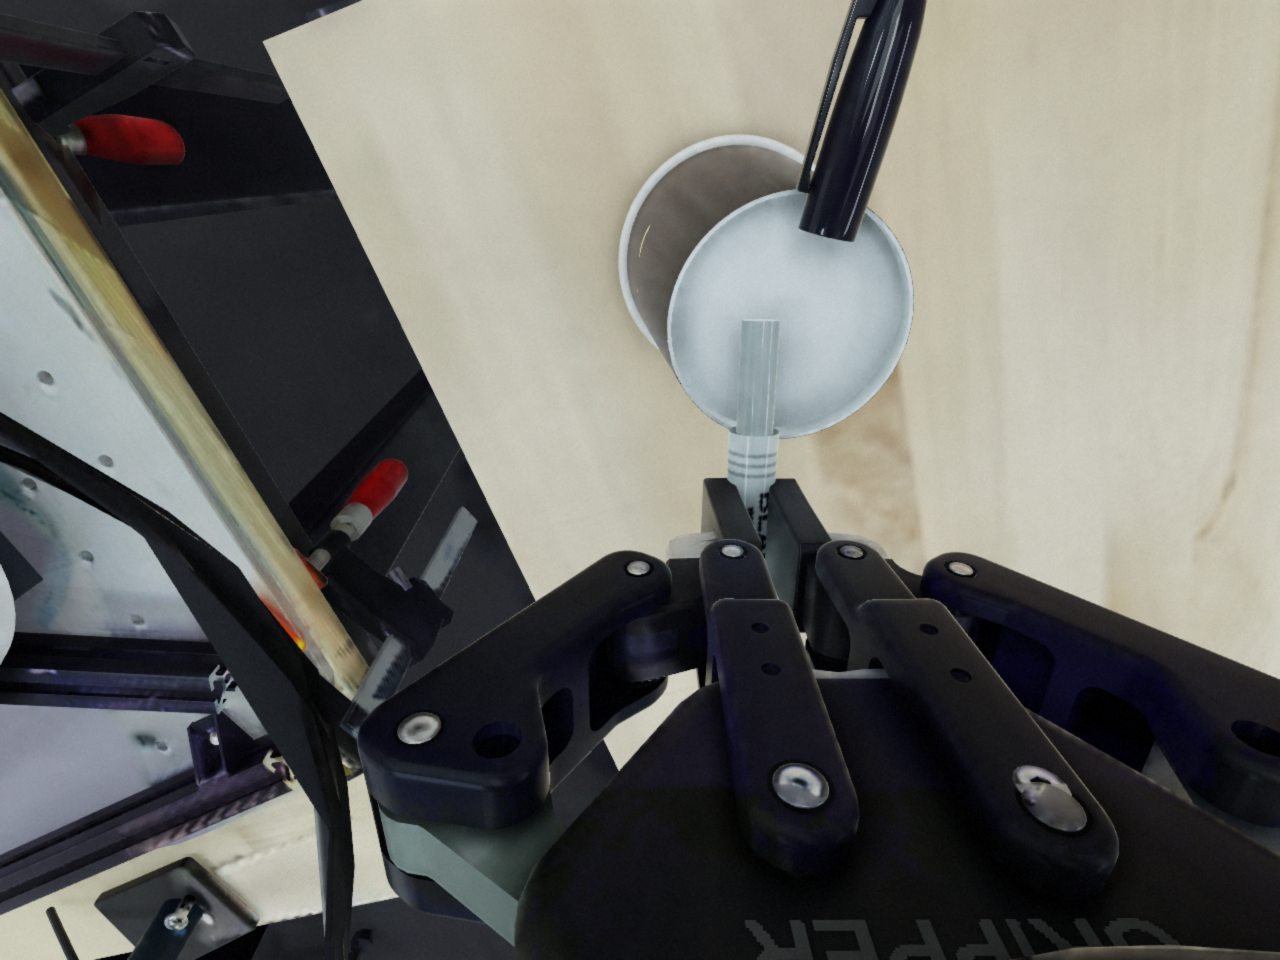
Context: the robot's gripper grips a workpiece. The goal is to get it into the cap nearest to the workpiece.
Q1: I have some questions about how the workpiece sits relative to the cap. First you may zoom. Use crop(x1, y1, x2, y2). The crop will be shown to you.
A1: crop(650, 110, 1000, 460)
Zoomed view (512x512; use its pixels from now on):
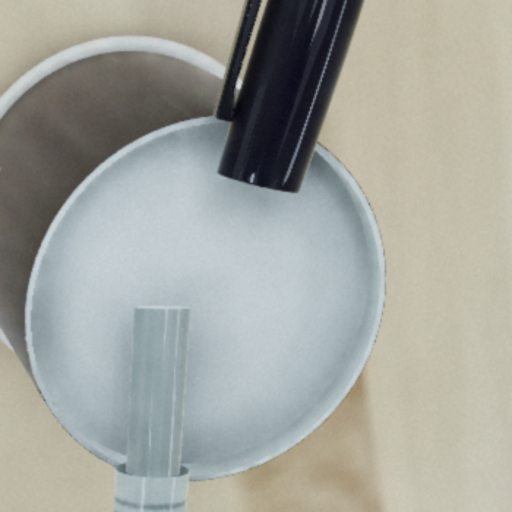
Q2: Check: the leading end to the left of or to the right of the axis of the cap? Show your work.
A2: Leading end at [162, 307], cap at [257, 183]
Gap along the axis ≈ 20.8 mm
Pushed straight in, it lands at [202, 171]
Its miss has a component of 56.5 px to the left
Scale that way ≈ 6.71 px/mm
Offset = 56.5 / 6.71 = 8.4 mm
Final answer: left
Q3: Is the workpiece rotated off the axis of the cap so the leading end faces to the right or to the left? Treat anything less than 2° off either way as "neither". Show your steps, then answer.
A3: Leading end at [162, 307]
30 mm back along its center line: [151, 489]
If it were straight, that would be at [112, 476]
The difference has a component of 41.2 px to the right
At about 5.87 px/mm, that's 41.2 / 5.87 = 7.0 mm
Its back end leans asin(7.0 / 30) = 13° that way, so its leading end points to the left
Final answer: left
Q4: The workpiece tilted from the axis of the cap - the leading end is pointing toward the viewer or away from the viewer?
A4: away
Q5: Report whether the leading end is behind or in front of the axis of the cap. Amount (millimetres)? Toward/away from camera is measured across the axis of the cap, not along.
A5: Can't tell exactly from this view: probably between 9.0 mm in front and 7.0 mm behind. I'd look again from closer, or from another side.
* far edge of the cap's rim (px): [256, 181]
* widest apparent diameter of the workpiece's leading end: 57 px
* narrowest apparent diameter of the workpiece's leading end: 3 px
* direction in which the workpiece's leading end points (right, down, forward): [0.00, -0.95, -0.30]
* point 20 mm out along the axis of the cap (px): [215, 313]
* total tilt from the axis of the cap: 15°
